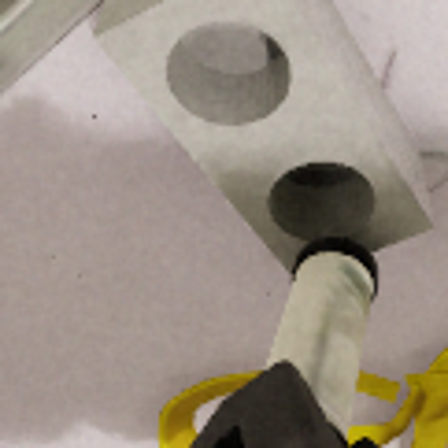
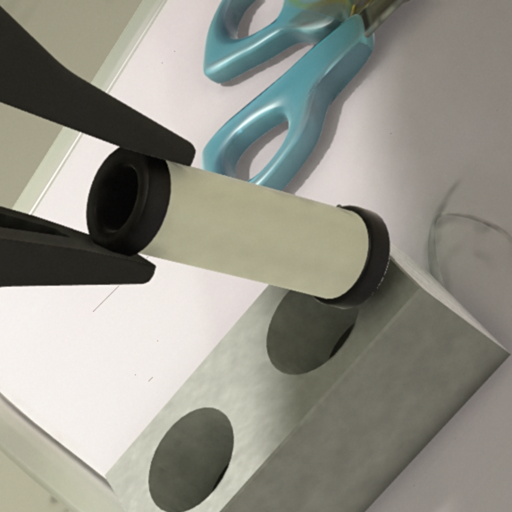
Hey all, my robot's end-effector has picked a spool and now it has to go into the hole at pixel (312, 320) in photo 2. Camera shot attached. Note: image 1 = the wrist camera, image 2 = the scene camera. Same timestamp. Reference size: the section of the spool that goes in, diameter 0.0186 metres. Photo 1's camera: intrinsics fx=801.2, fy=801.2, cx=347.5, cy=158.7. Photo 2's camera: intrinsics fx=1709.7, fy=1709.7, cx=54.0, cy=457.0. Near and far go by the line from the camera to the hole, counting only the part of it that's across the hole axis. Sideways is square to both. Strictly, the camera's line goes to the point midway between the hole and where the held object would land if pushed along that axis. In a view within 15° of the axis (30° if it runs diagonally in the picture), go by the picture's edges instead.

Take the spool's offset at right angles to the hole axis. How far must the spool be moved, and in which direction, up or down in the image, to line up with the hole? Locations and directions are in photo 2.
13.8 mm down
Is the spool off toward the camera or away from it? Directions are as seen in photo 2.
toward
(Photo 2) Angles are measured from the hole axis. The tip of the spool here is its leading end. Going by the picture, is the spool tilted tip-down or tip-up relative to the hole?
tip-up
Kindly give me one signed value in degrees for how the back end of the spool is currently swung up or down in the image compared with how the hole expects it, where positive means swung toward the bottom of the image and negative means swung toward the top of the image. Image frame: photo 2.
+15°
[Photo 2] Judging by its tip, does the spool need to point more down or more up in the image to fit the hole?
down
